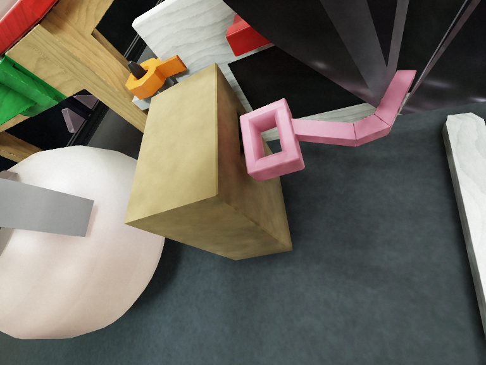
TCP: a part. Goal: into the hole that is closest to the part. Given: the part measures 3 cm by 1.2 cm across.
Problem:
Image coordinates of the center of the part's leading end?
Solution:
(247, 149)
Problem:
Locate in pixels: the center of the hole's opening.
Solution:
(244, 139)
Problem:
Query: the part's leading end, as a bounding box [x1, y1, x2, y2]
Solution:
[238, 115, 257, 183]
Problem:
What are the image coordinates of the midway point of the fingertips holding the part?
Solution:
(391, 106)
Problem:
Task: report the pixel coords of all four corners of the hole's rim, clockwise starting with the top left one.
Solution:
(237, 110), (247, 126), (252, 170), (240, 156)
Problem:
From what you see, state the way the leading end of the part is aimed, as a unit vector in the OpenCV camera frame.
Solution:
[-0.90, 0.26, 0.35]
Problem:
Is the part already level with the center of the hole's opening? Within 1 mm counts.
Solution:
no
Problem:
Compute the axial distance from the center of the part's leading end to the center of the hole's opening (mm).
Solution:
4.4
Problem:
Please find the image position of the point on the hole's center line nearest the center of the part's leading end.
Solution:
(252, 136)
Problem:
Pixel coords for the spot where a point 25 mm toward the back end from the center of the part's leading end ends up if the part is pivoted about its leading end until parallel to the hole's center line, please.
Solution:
(301, 129)
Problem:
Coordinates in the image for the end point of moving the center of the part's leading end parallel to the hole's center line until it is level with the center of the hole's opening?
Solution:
(239, 152)
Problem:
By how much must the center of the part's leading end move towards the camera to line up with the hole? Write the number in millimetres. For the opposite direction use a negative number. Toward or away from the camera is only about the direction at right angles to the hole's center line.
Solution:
-14.7
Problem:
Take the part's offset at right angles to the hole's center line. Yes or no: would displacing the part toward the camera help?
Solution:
No
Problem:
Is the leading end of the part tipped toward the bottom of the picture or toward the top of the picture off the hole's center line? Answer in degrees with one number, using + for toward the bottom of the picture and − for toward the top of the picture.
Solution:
-1
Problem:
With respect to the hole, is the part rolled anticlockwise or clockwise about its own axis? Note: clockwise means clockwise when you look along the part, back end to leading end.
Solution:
anticlockwise
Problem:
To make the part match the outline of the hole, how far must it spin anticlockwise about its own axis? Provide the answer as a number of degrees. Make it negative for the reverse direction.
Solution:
-9
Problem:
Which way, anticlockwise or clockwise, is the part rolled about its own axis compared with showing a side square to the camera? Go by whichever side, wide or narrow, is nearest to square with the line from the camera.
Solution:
clockwise
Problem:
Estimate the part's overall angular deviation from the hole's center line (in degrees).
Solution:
1
